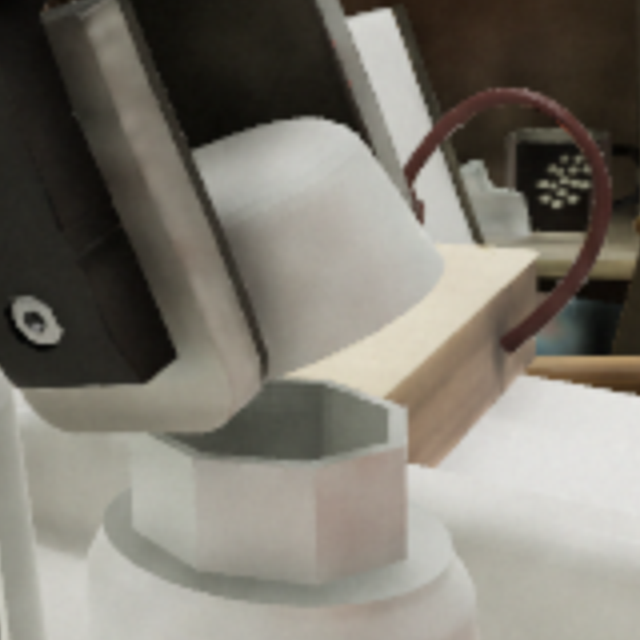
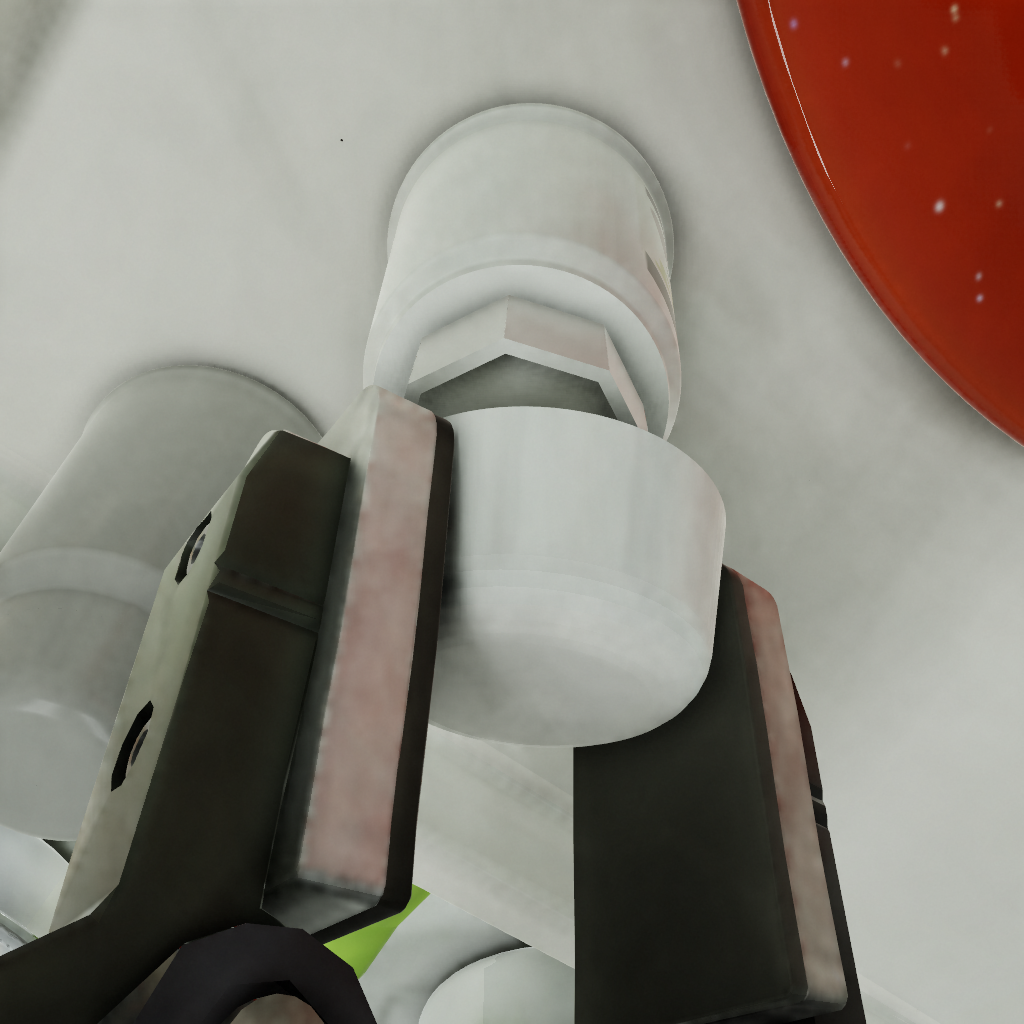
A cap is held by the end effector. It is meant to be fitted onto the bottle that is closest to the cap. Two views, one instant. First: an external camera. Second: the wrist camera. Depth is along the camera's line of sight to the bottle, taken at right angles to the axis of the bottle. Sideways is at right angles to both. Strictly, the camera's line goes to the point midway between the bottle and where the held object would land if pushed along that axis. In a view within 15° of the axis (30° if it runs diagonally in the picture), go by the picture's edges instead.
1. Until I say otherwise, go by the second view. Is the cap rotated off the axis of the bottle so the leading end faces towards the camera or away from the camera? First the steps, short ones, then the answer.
If it were straight, the cap would be seen about 34° from end-on
It's seen about 57° from end-on
Its rear end leans 57 - 34 = 23° away from the camera, so its leading end points towards the camera
So: Towards

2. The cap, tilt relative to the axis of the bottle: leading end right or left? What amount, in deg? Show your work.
Leading end at [539, 526]
10 mm back along its center line: [531, 627]
If it were straight, that would be at [538, 596]
The difference has a component of 5.3 px left
At about 12.34 px/mm, that's 5.3 / 12.34 = 0.4 mm
Its rear end leans asin(0.4 / 10) = 2° that way, so its leading end points right
So: Right, 2°
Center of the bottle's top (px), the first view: [266, 416]
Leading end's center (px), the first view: [266, 321]
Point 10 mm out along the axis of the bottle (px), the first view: [263, 319]
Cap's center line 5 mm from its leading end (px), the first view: [243, 275]
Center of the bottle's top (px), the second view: [516, 464]
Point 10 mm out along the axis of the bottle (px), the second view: [512, 520]
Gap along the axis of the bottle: 10.5 mm
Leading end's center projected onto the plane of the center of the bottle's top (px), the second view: [541, 466]
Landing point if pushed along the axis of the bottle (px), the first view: [269, 425]

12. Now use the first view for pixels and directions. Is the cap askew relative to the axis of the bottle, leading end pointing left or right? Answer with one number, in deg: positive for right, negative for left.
23
